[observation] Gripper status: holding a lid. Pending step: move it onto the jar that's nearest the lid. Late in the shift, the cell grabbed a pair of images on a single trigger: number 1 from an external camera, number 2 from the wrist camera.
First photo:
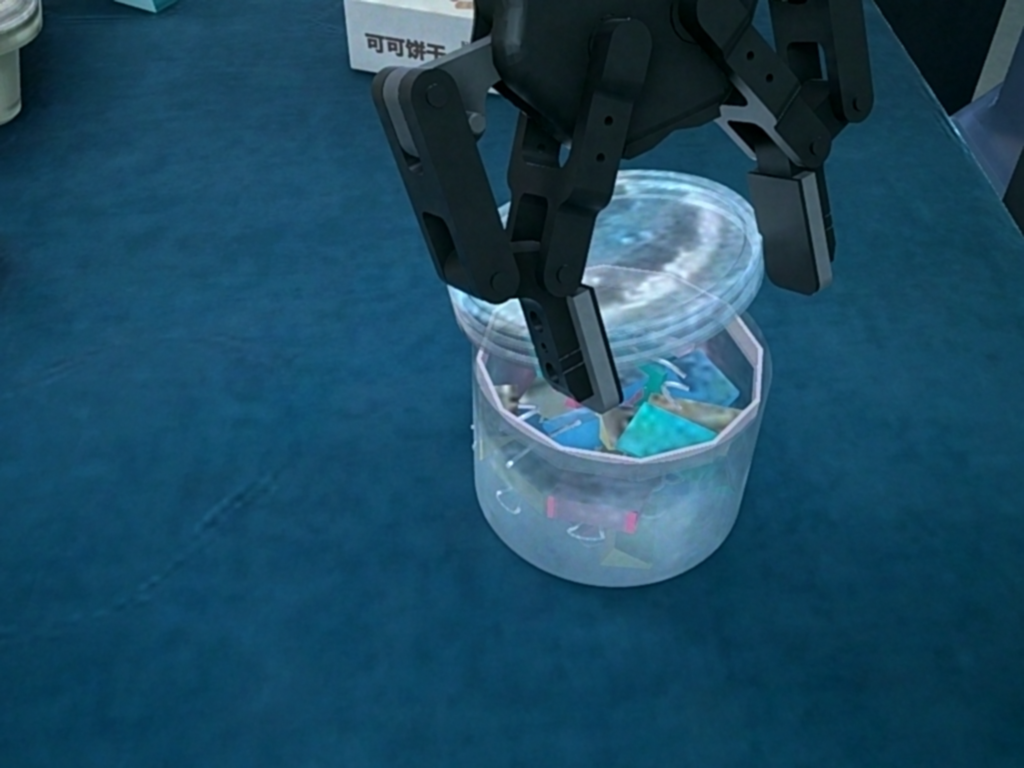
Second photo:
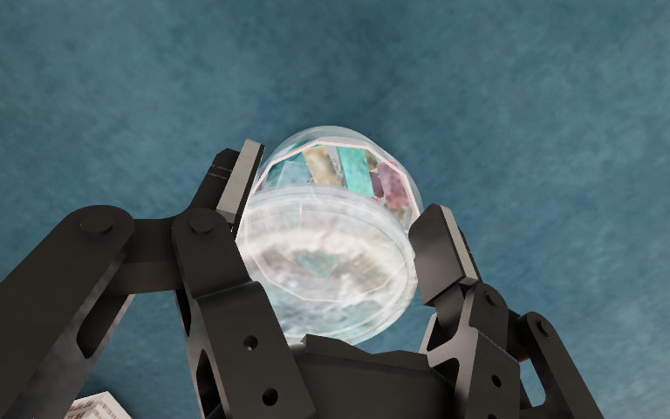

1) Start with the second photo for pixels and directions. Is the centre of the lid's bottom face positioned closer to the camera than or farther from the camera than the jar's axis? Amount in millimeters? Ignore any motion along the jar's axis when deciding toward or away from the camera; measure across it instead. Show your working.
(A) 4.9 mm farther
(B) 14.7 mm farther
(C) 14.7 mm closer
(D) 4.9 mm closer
The second photo: leading end at (308, 273), jar at (332, 230)
The first photo: leading end at (605, 277), jar at (620, 353)
Let g be the gap along the axis, d the offset away from the second photo's camera, and s the offset to the right in the second photo
s ≈ -12.7 mm
In the second photo it looks 19.2 mm out along the axis: 0.43 g + 0.9 d + 0.09 s = 19.2
In the first photo it looks 24.3 mm out along the axis: 0.74 g + 0.3 d - 0.6 s = 24.3
Solving: g = 16.6 mm, d = 14.7 mm
Answer: B
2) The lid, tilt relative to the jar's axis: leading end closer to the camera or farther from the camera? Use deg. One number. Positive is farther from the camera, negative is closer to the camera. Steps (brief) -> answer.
If it were straight, the lid would be seen about 33° from end-on
It's seen about 47° from end-on
Its tail end leans 47 - 33 = 14° farther from the camera, so its leading end points closer to the camera
Answer: -14
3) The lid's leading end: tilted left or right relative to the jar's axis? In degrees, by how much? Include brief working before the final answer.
Leading end at (308, 273)
10 mm back along its center line: (308, 289)
If it were straight, that would be at (308, 285)
The difference has a component of 0.4 px right
At about 2.19 px/mm, that's 0.4 / 2.19 = 0.2 mm
Its tail end leans asin(0.2 / 10) = 1° that way, so its leading end points left
Answer: 1° left
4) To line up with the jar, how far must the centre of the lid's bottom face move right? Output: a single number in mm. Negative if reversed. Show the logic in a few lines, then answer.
Leading end at (308, 273), jar at (332, 230)
Gap along the axis ≈ 16.4 mm
Pushed straight on, it lands at (309, 256)
Its miss has a component of 23.9 px left
Scale that way ≈ 1.87 px/mm
Offset = 23.9 / 1.87 = 12.8 mm
Answer: +12.8
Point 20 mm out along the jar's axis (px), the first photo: (625, 306)
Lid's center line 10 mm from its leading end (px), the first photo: (601, 251)
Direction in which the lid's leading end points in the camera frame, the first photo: [0.20, 0.78, 0.60]
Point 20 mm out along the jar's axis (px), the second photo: (334, 249)
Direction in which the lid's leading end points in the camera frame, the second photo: [-0.08, -0.56, 0.82]
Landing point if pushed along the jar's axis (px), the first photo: (602, 315)
